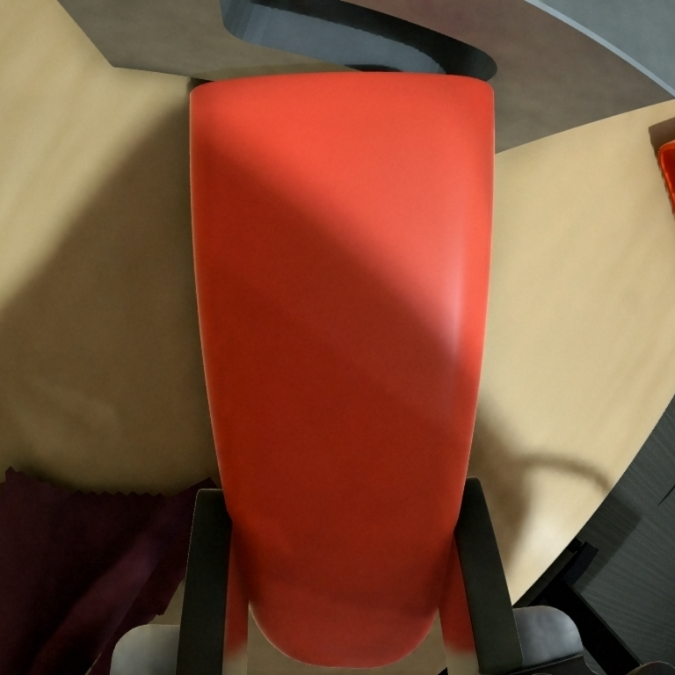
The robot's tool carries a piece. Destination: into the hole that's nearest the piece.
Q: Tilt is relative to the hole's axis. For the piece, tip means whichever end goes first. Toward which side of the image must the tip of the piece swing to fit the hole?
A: Right

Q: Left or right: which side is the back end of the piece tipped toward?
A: Right

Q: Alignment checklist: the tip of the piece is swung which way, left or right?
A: left

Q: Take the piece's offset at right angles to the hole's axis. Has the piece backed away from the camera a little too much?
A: No

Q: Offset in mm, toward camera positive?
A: 3.4 mm

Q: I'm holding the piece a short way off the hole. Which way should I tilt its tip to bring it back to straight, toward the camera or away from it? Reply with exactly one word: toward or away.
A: away

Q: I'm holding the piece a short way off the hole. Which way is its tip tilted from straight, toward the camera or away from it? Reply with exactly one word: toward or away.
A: toward

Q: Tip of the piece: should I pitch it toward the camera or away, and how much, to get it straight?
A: Away, 6°
